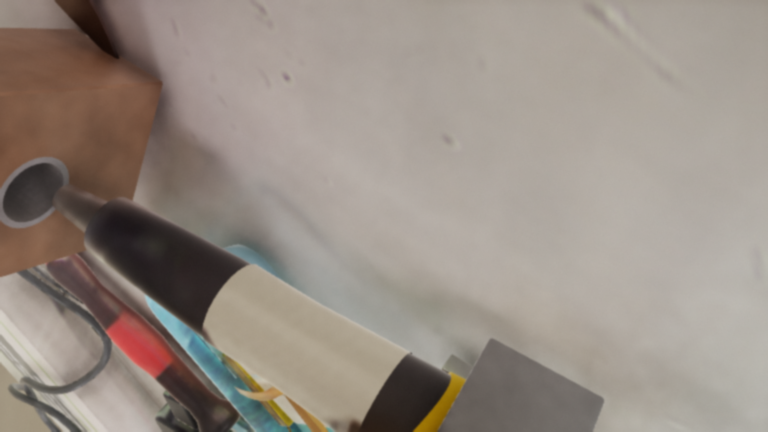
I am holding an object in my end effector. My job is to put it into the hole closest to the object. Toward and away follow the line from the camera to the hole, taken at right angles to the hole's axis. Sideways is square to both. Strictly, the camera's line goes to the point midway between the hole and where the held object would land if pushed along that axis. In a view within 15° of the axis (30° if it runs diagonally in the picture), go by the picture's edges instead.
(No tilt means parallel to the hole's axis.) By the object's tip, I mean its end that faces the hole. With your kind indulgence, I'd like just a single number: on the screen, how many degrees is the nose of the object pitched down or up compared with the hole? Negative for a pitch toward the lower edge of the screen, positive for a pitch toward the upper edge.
-3°

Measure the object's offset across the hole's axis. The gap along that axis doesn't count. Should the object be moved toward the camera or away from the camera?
toward the camera

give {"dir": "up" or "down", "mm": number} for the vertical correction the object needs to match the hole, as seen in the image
{"dir": "down", "mm": 3}

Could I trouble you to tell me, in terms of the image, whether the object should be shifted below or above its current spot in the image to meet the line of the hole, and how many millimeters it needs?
Below, 3 mm

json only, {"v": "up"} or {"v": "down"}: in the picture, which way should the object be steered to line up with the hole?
{"v": "down"}
